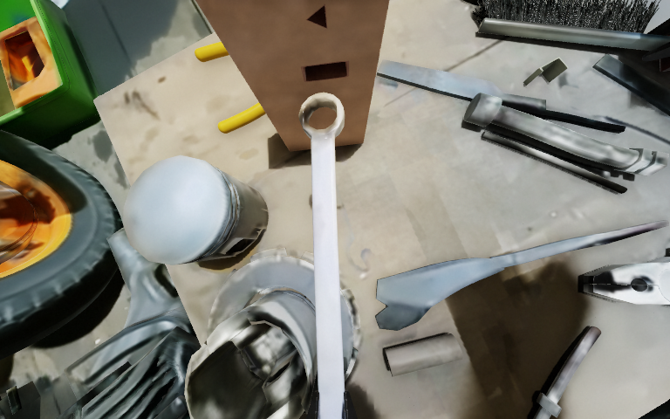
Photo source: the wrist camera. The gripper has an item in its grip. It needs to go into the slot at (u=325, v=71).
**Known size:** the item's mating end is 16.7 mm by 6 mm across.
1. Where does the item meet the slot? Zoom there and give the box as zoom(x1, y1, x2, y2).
zoom(120, 0, 440, 320)
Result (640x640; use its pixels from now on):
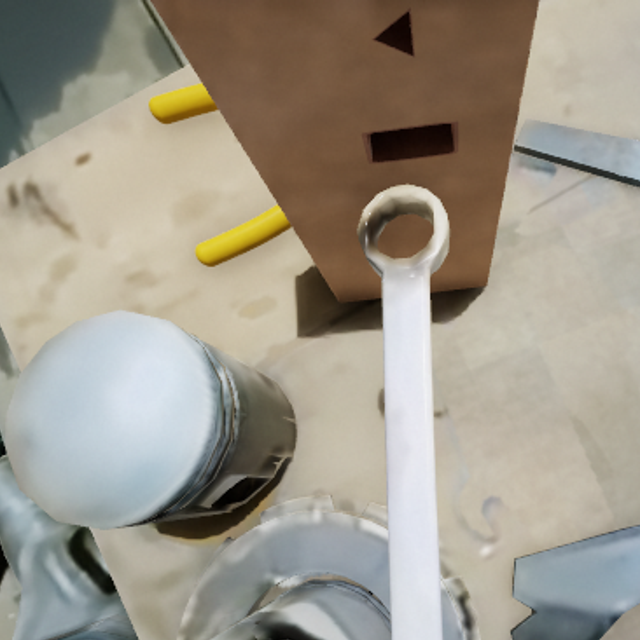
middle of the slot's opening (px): (411, 143)
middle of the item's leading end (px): (404, 194)
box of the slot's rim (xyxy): [365, 122, 454, 163]
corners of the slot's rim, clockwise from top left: (365, 133), (454, 122), (454, 152), (372, 163)
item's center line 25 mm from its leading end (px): (407, 323)
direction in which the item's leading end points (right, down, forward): [-0.03, -1.00, 0.09]
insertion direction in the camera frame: [-0.10, -0.98, 0.15]
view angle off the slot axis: 48 deg
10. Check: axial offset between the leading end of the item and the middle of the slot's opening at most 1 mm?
no
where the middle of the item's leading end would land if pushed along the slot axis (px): (393, 90)
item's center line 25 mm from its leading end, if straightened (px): (416, 320)
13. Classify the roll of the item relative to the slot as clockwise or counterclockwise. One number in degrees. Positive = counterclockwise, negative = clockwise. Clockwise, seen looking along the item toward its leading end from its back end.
4
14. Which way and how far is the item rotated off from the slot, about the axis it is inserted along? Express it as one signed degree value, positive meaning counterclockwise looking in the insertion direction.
+4°
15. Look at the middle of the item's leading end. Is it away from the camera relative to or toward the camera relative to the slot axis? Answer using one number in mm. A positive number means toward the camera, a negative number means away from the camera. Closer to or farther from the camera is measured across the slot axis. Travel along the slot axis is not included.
14
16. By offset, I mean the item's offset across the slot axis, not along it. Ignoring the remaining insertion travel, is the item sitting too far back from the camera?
No.
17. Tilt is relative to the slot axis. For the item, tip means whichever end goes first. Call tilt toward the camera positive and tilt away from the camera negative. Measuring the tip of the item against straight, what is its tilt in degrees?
+3°
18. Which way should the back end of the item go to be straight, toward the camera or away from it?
Toward the camera, by 3°.
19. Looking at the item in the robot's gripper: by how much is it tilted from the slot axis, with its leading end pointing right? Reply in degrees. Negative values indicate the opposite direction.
4
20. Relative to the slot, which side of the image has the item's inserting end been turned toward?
Right
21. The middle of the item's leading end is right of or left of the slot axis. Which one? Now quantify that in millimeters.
3 mm left
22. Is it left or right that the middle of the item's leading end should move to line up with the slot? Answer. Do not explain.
right
